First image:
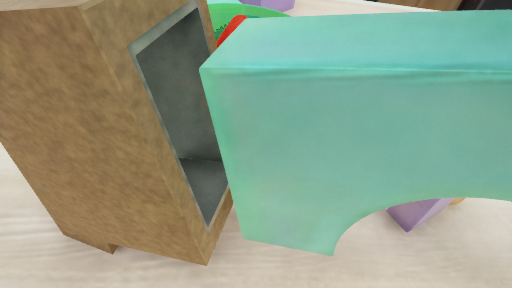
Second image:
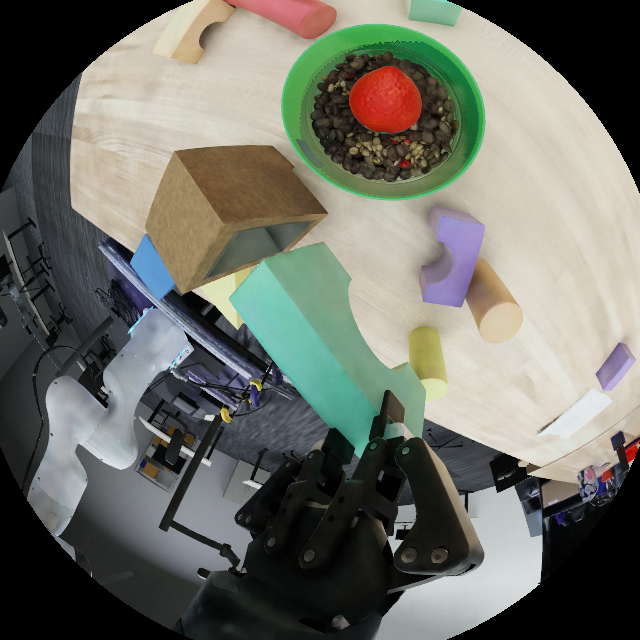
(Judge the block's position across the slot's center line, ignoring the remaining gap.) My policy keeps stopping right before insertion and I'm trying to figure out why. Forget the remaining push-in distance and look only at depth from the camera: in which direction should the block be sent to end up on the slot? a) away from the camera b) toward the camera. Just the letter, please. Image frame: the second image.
b
